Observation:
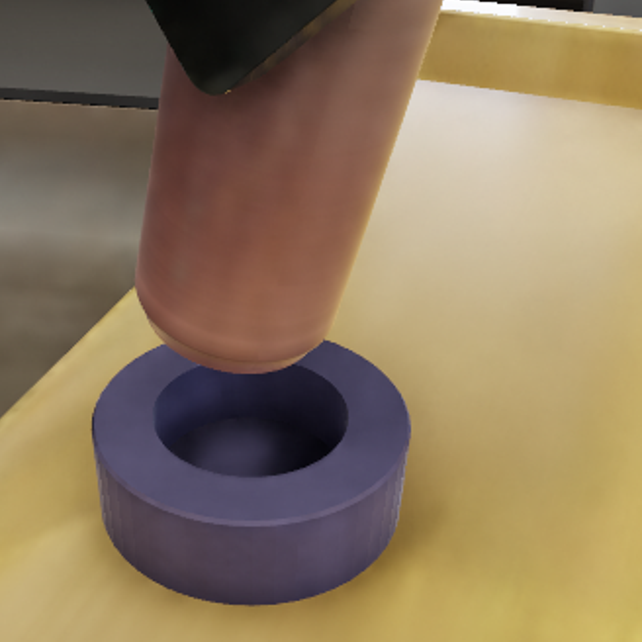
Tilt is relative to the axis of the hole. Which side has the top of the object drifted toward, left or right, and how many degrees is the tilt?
Right, 11°
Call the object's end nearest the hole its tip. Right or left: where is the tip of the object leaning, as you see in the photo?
left
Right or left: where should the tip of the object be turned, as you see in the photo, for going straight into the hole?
right
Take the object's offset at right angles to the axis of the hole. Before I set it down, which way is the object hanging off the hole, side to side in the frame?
Left
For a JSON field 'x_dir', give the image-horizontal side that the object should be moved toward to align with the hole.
right
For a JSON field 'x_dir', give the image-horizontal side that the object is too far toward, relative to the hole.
left
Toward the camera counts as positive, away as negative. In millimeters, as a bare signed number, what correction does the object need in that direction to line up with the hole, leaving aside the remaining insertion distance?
1.3
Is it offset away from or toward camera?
Away
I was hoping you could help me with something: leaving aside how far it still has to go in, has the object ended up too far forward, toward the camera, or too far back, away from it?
back
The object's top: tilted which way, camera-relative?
Toward the camera.
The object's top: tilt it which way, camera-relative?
Away from the camera.
